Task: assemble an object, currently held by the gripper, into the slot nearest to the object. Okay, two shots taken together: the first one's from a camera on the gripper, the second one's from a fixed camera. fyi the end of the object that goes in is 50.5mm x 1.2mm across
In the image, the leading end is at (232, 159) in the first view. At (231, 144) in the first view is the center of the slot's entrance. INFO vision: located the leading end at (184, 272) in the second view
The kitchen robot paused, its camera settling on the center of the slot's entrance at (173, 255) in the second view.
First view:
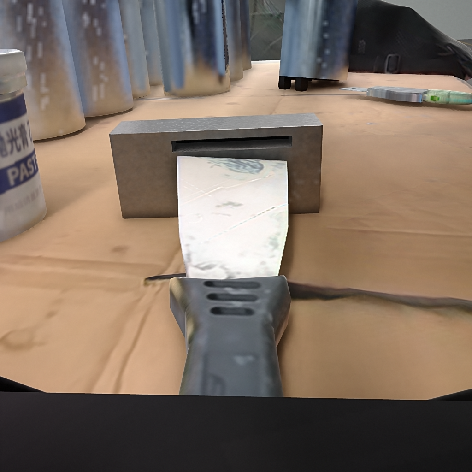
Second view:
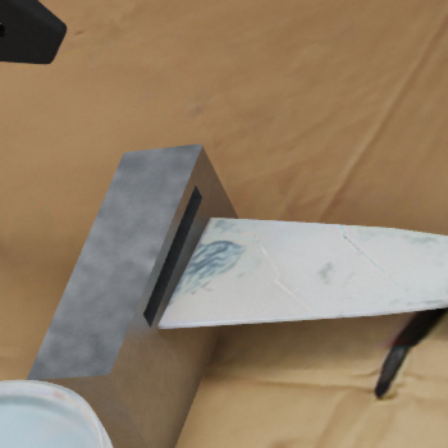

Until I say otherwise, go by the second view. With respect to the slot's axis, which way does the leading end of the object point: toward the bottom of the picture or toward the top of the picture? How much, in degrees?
Up, 5°
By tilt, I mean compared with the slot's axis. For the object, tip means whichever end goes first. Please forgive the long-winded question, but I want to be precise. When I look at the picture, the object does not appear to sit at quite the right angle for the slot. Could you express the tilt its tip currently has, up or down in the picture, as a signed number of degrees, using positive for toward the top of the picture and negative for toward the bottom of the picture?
+5°
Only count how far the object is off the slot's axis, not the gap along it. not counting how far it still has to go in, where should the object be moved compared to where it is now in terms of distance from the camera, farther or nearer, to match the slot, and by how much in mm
nearer, 4.4 mm
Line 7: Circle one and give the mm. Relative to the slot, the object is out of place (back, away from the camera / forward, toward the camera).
Back, away from the camera, 4.4 mm
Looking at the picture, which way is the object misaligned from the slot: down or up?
Down
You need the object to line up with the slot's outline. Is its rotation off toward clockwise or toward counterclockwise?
It's off toward clockwise.
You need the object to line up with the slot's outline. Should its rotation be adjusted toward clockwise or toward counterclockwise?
It should be adjusted toward counterclockwise.
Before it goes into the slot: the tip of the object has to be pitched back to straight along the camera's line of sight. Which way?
Away from the lens
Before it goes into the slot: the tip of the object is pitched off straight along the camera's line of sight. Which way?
Toward the lens
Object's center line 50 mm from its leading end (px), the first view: (231, 213)
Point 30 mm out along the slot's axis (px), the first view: (231, 163)
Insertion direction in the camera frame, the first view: [-0.01, -0.44, 0.90]
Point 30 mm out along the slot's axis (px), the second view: (265, 246)
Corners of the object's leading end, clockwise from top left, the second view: (209, 217), (210, 220), (158, 329), (157, 325)
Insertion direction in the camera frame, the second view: [-0.86, 0.07, 0.50]
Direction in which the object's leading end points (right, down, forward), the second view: [-0.90, -0.01, 0.43]
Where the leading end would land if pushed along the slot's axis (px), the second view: (181, 272)
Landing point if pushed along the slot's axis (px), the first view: (232, 158)
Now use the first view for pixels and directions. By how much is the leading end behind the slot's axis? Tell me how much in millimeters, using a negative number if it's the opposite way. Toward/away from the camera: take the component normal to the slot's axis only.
6.9
